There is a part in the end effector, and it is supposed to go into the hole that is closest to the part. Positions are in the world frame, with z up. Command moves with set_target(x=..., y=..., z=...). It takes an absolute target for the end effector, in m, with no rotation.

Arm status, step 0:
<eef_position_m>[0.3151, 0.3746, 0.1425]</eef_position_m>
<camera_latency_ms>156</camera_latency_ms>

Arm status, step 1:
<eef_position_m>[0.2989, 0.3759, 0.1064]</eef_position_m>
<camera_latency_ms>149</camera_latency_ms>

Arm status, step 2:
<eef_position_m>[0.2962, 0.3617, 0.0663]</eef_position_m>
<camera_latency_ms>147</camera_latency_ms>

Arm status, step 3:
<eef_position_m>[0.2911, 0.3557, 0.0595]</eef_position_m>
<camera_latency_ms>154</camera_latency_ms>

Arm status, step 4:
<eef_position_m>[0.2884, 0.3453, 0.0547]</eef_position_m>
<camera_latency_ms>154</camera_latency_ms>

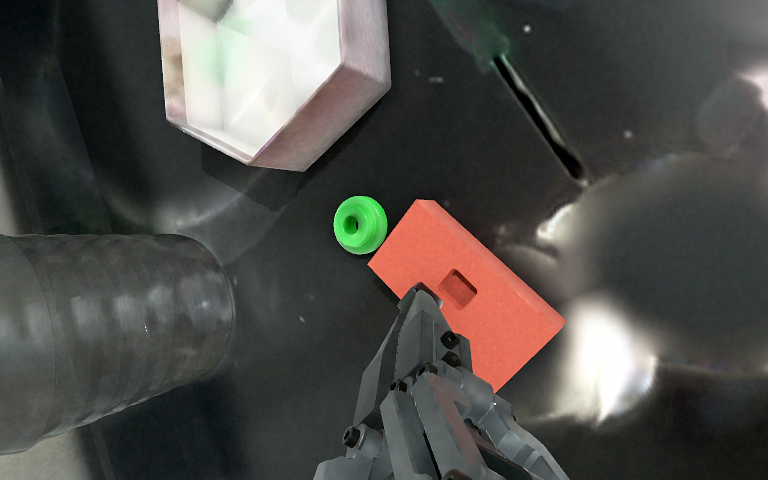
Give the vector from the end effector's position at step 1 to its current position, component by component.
[-0.0105, -0.0306, -0.0517]

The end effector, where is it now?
[0.2884, 0.3453, 0.0547]

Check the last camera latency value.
154 ms

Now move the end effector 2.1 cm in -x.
set_target(x=0.2674, y=0.3453, z=0.0547)
